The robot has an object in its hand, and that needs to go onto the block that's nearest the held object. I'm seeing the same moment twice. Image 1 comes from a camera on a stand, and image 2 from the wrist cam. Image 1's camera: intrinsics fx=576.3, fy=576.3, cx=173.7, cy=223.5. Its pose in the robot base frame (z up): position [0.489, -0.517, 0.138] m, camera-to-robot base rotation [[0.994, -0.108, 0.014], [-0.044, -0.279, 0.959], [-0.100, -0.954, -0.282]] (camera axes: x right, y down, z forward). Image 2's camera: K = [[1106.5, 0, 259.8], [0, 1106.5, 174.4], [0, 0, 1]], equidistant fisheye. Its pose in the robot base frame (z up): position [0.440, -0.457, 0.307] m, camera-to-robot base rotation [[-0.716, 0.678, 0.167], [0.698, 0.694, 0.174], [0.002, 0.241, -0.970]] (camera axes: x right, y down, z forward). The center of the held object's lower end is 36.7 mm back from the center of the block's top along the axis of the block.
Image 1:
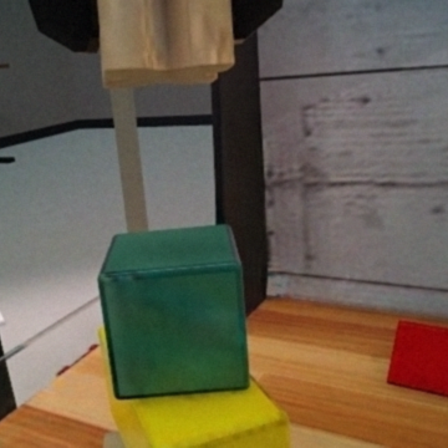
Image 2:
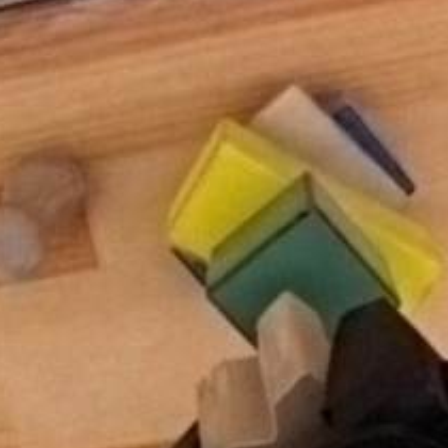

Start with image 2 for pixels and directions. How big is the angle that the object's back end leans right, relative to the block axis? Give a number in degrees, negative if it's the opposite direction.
5
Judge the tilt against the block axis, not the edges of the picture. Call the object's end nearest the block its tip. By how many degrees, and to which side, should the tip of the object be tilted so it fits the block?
5° to the right
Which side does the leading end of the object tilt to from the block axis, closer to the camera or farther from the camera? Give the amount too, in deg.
Closer, 9°
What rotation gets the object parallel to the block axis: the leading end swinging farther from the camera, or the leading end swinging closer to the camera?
Farther
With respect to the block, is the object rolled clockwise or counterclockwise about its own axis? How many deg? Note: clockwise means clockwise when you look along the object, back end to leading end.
Counterclockwise, 9°
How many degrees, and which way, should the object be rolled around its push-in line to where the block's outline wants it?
9° clockwise.
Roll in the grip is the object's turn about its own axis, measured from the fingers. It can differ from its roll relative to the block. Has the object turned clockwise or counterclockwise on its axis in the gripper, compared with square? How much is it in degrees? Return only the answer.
Counterclockwise, 9°
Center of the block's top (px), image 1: (169, 246)
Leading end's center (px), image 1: (164, 77)
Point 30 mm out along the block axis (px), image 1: (155, 111)
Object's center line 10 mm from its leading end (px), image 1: (160, 27)
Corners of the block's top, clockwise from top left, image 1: (112, 232), (230, 221), (242, 262), (95, 275)
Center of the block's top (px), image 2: (304, 301)
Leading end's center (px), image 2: (292, 376)
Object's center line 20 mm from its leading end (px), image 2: (308, 445)
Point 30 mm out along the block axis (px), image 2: (310, 360)
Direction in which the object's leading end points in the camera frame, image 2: [-0.10, -0.38, 0.92]
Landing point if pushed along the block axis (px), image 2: (286, 301)
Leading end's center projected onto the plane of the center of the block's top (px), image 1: (181, 248)
